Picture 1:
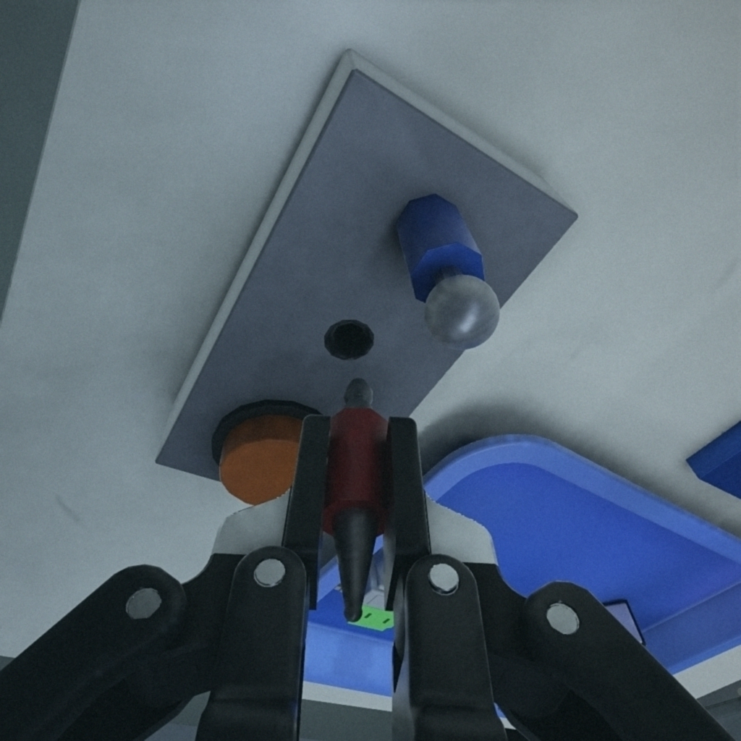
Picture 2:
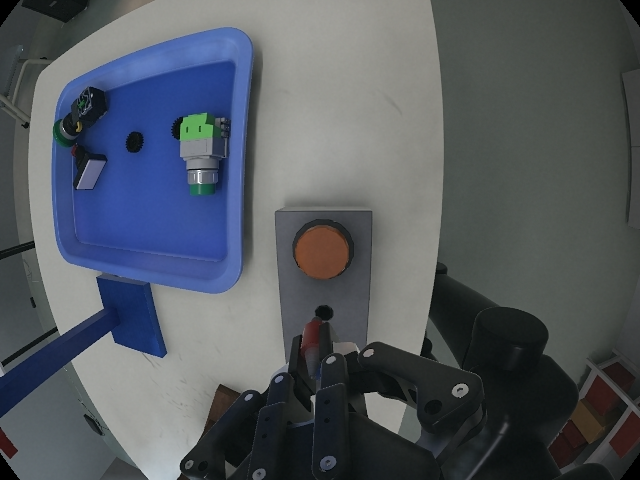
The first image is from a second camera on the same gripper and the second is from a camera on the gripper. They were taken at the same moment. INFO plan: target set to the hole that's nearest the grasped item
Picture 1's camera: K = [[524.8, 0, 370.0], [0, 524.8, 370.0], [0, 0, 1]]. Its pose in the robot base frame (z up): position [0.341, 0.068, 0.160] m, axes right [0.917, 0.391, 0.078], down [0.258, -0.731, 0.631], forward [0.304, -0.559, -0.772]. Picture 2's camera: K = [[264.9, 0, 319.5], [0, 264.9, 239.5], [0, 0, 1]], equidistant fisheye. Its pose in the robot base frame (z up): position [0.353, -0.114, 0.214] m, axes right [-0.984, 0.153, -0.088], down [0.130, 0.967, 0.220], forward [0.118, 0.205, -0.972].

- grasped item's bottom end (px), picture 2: (317, 319)
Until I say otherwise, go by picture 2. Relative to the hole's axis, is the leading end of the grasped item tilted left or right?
left
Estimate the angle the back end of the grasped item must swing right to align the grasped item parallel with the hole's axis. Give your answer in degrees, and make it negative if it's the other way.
-3
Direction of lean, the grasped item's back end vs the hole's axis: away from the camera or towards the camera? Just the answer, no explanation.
towards
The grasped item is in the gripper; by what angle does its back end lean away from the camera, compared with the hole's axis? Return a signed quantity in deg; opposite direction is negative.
-3
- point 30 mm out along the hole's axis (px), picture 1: (354, 408)
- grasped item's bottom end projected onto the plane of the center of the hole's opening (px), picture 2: (318, 309)
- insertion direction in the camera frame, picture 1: [-0.08, -0.63, 0.77]
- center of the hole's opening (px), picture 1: (349, 340)
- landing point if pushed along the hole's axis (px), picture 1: (355, 352)
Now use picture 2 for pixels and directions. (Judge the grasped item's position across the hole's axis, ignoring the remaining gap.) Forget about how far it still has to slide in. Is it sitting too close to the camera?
Yes
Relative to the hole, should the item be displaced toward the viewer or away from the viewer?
Away from the viewer
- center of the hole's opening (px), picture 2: (324, 313)
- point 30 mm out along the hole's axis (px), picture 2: (320, 333)
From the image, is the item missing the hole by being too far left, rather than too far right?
Yes
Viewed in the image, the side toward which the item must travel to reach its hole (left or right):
Right
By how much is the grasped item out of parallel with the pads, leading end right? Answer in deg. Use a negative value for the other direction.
0
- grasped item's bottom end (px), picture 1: (358, 383)
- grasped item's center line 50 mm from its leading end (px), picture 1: (354, 537)
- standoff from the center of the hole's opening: 14.9 mm
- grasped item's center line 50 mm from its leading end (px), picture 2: (313, 358)
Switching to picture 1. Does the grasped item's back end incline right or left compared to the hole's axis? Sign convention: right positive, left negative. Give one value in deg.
-4
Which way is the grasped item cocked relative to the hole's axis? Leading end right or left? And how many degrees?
right, 4°
